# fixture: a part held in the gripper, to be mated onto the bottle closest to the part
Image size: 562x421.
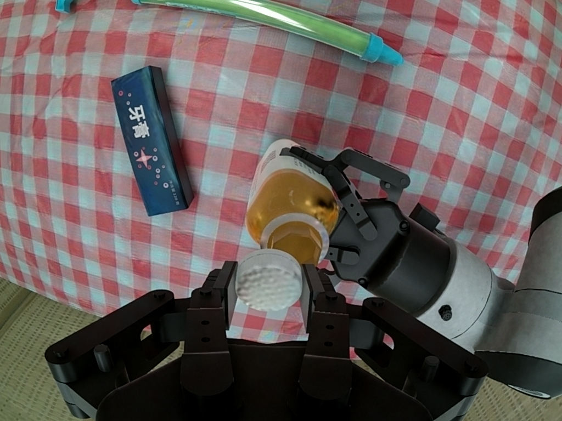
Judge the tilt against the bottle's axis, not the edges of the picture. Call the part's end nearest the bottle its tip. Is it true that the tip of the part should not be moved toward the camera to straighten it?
Yes
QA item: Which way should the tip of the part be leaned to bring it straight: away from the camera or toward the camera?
The tip should be leaned 5.1° away from the camera.
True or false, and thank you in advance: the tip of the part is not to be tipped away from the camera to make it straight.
False
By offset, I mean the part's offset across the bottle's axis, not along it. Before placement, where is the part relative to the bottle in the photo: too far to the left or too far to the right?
It's too far to the left.
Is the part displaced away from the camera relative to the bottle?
Yes
